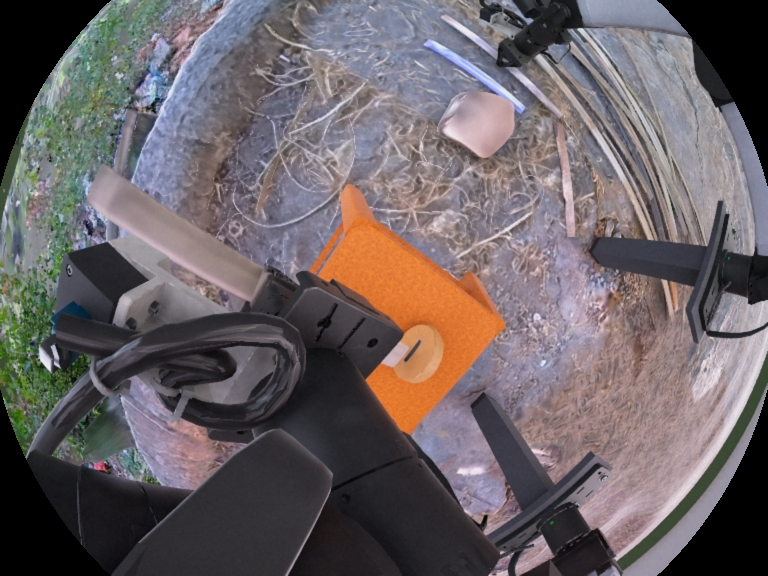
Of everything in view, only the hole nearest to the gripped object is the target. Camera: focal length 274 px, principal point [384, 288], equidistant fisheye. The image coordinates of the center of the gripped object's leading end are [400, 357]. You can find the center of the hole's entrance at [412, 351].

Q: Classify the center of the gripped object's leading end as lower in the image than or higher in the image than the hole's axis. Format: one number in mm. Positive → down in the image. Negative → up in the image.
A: 11
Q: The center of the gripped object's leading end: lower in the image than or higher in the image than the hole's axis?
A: Lower
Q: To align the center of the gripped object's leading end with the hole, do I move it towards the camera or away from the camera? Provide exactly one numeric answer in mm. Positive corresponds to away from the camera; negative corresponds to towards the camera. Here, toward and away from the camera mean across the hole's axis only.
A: 4
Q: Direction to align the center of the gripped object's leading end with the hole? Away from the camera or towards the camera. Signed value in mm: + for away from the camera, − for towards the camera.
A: 4
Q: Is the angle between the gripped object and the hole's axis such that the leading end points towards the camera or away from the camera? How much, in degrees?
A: Away, 9°
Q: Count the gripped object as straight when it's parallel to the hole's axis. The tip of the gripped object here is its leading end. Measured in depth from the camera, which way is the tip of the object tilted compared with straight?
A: Away from the camera
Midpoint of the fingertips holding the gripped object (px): [262, 286]
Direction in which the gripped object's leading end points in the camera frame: [0.66, 0.45, 0.60]
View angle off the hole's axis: 51°
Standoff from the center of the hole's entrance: 16 mm
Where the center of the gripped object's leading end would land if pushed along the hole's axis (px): [410, 361]
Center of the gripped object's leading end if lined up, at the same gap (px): [402, 346]
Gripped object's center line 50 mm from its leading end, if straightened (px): [362, 339]
